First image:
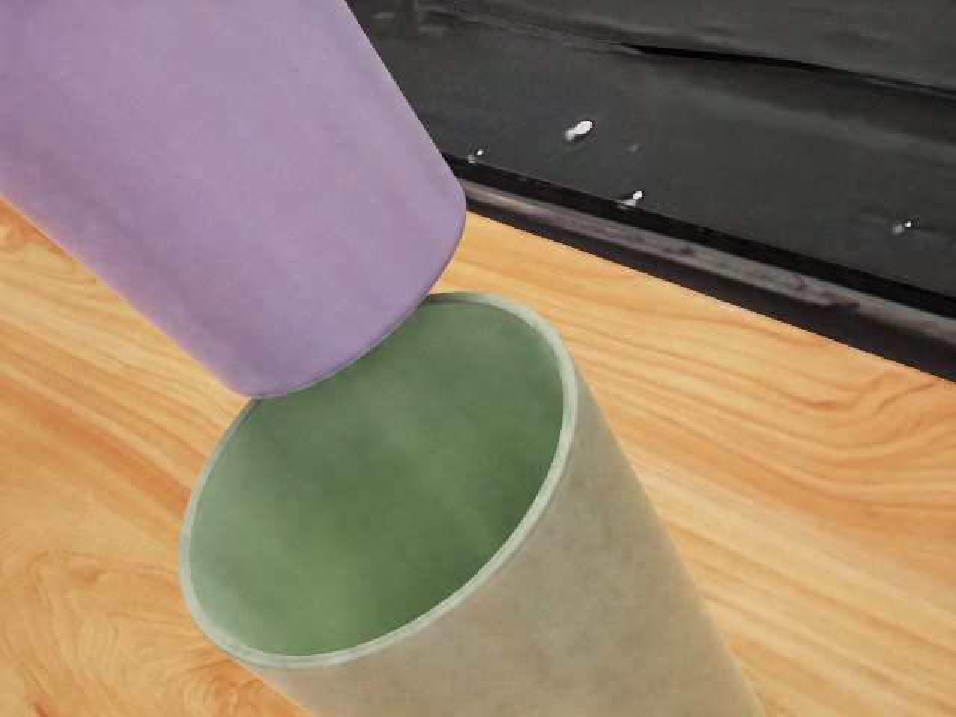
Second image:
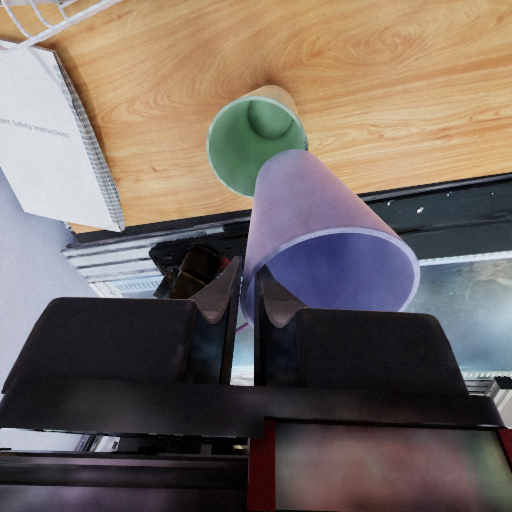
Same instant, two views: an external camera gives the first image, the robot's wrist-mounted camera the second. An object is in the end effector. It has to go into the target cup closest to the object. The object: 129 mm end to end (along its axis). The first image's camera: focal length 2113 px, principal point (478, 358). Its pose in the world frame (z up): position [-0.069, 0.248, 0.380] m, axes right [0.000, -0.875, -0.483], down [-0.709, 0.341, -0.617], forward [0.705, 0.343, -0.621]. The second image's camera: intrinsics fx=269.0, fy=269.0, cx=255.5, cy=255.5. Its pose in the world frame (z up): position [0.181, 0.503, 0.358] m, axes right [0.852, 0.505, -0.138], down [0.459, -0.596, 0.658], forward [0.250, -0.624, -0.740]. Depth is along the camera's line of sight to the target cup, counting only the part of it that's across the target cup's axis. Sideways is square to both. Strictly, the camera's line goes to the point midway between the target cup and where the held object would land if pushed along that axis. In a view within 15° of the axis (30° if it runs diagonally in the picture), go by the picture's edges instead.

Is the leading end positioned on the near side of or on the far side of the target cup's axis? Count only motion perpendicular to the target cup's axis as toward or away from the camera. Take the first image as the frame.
Far side
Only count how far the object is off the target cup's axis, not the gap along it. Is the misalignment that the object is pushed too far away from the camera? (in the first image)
Yes
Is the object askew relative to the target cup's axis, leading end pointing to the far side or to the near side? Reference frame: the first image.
Near side
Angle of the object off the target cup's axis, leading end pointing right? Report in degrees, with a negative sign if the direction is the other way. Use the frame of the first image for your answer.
1
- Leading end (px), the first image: (345, 289)
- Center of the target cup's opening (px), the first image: (369, 468)
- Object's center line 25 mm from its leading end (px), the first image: (268, 199)
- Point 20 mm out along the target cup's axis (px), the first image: (313, 404)
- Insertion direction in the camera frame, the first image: [0.48, 0.62, 0.62]
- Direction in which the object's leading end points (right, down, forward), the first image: [0.57, 0.67, 0.47]
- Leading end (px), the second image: (291, 184)
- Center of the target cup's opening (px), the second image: (256, 154)
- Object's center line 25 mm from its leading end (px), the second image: (295, 198)
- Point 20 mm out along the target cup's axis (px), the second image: (252, 163)
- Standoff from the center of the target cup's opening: 12.6 mm
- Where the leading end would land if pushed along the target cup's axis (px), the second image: (291, 177)
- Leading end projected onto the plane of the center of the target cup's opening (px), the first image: (378, 328)
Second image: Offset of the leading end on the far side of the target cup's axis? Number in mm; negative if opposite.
14.3
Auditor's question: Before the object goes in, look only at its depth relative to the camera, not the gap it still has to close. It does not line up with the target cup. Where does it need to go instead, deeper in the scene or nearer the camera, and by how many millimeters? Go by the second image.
Nearer the camera, 14.3 mm
